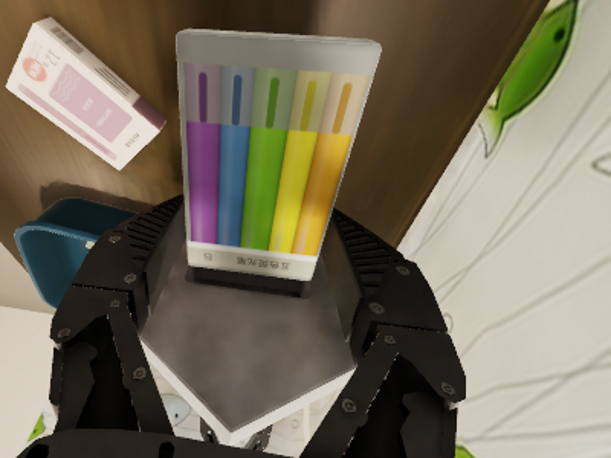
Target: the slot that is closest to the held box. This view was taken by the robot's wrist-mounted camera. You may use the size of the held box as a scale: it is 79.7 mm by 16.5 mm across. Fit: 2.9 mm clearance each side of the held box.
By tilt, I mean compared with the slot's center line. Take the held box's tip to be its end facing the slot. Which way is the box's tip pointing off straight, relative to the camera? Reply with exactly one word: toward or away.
toward
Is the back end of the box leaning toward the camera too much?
No
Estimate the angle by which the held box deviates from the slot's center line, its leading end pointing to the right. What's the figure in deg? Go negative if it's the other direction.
0
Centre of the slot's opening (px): [247, 275]
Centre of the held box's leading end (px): [248, 265]
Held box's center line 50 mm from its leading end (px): [255, 205]
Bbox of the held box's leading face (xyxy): [187, 249, 310, 282]
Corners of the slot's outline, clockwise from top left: [191, 254], [308, 270], [311, 299], [183, 281]
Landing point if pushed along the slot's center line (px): [247, 276]
